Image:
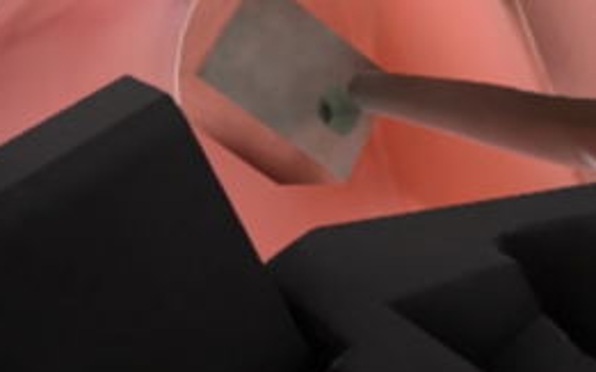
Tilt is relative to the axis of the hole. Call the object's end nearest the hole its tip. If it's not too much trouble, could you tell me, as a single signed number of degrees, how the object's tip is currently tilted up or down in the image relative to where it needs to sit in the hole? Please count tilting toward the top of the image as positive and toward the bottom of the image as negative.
+8.1°

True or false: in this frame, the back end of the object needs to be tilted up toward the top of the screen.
True

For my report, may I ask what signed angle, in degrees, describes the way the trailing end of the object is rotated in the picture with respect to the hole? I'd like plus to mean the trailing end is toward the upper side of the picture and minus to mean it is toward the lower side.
-8.1°

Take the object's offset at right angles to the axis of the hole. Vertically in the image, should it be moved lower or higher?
Lower

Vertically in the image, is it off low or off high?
High

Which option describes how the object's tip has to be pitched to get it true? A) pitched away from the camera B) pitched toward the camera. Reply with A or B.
B

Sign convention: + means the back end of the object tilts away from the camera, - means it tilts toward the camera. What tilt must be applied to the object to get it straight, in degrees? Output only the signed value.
+9.6

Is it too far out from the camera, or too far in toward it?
Too far out from the camera, 2 mm.
